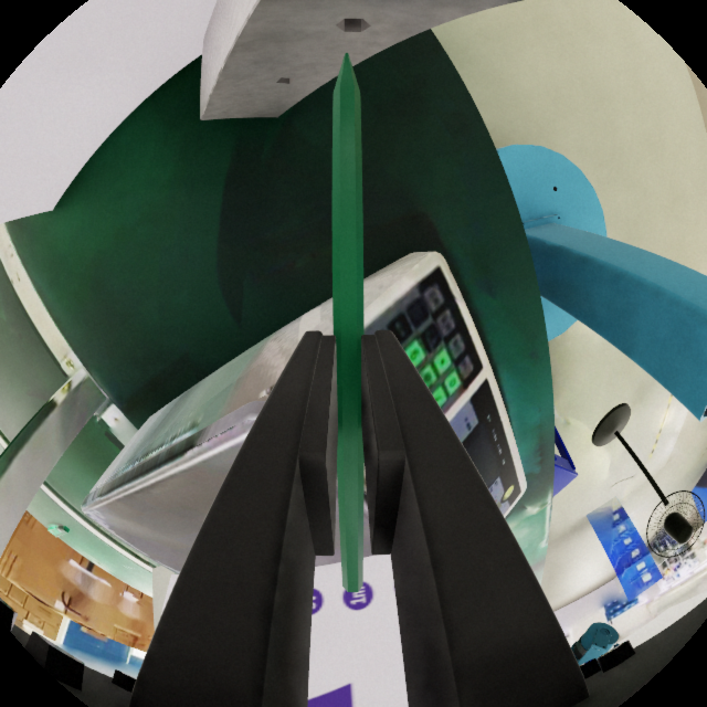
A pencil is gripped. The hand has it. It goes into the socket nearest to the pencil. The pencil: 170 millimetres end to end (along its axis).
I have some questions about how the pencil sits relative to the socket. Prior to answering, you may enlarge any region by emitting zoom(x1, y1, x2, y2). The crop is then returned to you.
zoom(300, 0, 450, 150)
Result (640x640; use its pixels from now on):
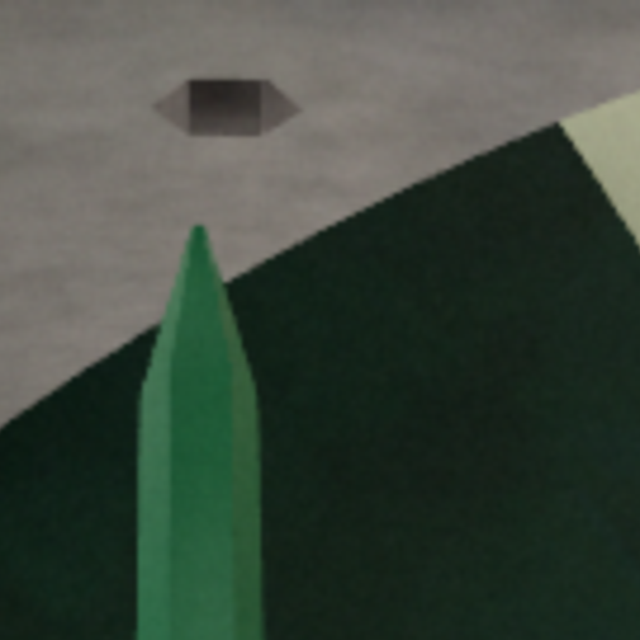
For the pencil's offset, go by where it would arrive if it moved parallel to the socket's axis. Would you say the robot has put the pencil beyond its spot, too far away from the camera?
Yes
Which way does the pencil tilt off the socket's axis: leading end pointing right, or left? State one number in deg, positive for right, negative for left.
0.2
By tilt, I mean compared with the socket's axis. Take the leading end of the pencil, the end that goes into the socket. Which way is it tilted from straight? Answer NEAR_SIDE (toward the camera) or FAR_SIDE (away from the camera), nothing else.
FAR_SIDE
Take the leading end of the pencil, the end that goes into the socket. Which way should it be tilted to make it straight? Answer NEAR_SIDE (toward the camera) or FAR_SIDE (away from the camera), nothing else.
NEAR_SIDE
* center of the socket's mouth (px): (227,108)
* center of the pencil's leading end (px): (198,228)
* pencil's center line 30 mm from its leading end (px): (199,551)
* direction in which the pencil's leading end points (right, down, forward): [-0.01, -0.99, -0.17]
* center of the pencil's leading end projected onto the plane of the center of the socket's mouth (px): (197,125)
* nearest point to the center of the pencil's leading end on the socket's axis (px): (228,212)
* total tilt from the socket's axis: 19.2°
